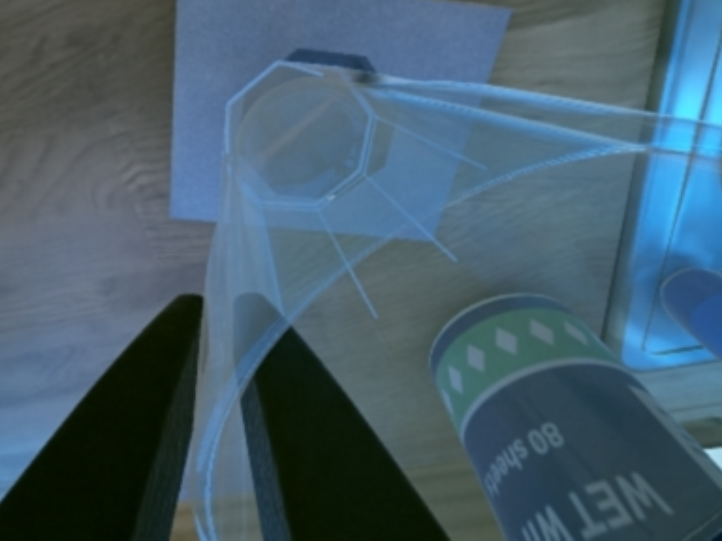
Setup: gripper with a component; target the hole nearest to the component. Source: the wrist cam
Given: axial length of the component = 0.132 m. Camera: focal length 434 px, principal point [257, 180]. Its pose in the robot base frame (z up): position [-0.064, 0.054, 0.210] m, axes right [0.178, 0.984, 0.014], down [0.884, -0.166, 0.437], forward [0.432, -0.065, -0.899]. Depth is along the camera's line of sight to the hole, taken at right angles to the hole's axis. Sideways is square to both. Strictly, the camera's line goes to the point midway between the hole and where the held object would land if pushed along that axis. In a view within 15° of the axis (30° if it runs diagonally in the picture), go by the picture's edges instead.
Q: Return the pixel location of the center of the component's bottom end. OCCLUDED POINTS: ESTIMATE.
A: [297, 138]
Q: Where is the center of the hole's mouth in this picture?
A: [317, 130]
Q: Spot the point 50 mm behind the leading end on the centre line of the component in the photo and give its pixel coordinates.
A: [335, 186]
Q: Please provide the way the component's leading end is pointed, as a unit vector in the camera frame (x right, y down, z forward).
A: [-0.13, -0.37, 0.92]
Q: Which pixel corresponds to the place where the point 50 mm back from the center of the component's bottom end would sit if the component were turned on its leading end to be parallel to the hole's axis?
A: [313, 198]
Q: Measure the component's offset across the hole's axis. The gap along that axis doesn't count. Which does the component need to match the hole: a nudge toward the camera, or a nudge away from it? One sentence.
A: It needs a nudge away from the camera.
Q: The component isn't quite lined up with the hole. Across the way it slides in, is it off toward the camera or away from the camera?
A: toward
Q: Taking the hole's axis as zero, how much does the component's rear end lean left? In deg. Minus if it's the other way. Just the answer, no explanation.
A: -8
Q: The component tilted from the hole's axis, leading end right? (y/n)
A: No
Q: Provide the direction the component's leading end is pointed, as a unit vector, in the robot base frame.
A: [0.05, -0.13, -0.99]
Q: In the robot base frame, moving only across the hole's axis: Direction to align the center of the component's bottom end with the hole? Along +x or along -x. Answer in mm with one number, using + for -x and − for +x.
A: -2.6
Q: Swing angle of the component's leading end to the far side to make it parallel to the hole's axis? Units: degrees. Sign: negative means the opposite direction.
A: -1
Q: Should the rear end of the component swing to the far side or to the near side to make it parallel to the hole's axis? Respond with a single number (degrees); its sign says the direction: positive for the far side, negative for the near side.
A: 1
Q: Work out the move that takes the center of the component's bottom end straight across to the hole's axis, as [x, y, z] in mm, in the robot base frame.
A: [2.6, 9.4, 0.0]
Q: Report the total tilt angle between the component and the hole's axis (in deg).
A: 8°
